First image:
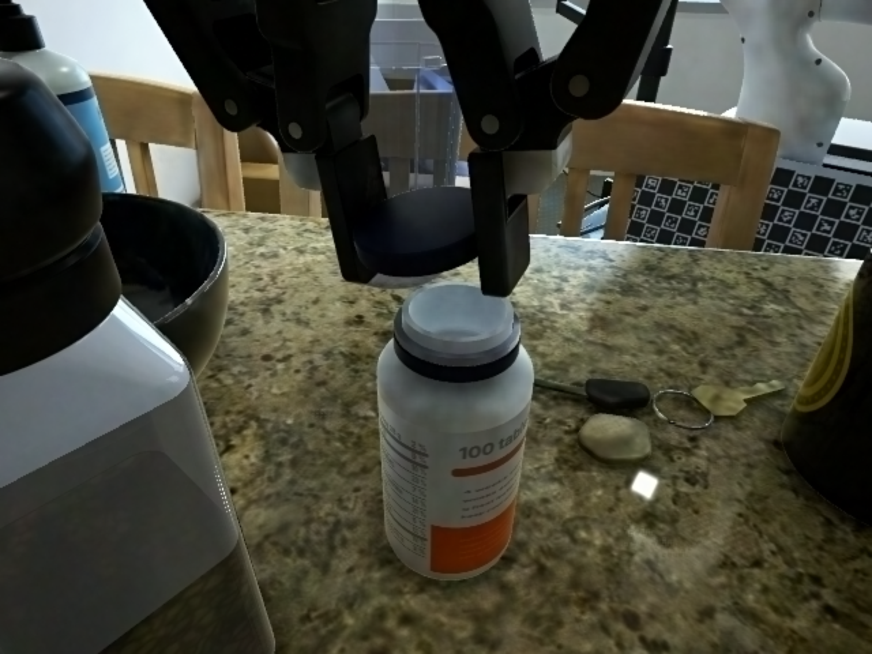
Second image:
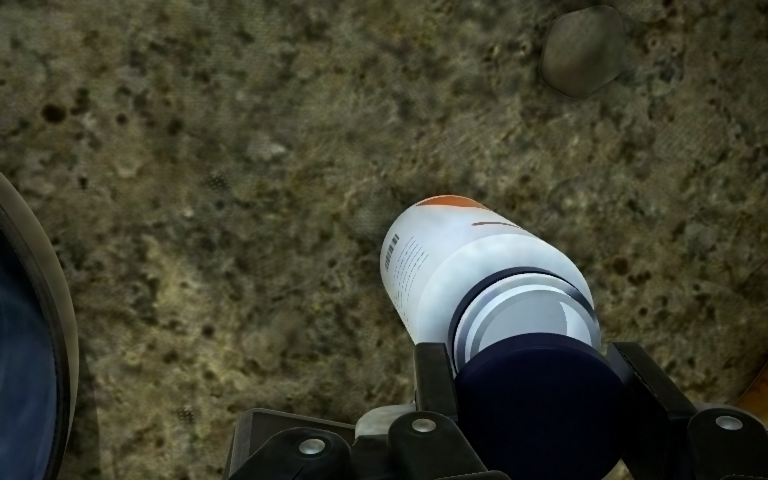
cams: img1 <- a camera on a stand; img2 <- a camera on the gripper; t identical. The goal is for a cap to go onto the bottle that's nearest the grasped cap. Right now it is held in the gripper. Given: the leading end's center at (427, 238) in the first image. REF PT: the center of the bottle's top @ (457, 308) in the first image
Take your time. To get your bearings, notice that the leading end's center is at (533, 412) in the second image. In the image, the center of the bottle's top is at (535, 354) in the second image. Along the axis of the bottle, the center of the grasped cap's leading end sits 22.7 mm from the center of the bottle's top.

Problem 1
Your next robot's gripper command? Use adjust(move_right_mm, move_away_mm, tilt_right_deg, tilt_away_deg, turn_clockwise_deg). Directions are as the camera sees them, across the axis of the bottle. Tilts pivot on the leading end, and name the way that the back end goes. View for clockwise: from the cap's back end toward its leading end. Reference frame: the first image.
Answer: adjust(9.2, 0.2, 11, 4, 0)
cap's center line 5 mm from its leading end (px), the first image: (423, 221)
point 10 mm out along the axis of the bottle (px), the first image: (459, 279)
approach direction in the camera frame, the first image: [-0.02, 0.83, 0.56]
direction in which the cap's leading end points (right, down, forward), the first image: [0.18, 0.78, 0.60]
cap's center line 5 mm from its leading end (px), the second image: (538, 425)
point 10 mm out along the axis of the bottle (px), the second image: (550, 370)
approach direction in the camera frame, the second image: [-0.14, -0.21, 0.97]
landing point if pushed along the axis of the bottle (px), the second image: (502, 371)
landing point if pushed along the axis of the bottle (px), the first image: (426, 308)
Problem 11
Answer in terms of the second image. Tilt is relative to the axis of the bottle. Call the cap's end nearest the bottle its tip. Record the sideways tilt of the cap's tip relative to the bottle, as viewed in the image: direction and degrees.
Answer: Right, 8°
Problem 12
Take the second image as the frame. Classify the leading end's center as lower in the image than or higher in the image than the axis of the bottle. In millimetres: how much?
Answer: lower, 4.0 mm
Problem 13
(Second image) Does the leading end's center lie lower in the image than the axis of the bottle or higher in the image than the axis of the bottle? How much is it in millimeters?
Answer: lower, 4.0 mm
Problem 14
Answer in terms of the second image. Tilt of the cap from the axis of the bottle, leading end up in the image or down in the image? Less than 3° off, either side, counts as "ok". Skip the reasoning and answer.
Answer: up
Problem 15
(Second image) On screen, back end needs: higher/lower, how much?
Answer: Higher, 8°
